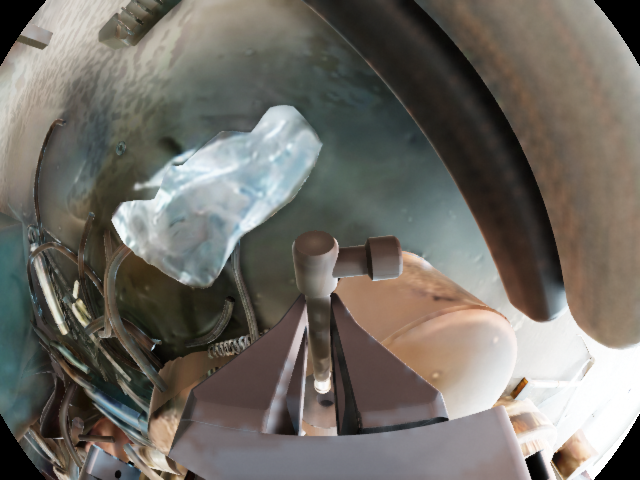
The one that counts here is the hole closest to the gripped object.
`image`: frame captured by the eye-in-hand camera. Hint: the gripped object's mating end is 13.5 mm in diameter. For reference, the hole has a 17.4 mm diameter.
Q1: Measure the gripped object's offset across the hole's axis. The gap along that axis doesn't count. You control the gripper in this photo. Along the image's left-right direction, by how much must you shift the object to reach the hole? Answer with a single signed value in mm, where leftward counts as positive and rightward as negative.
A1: -3 mm
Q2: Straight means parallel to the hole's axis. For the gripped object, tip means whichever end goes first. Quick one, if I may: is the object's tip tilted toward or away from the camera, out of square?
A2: Away
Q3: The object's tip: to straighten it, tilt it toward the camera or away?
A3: Toward, by 9°.
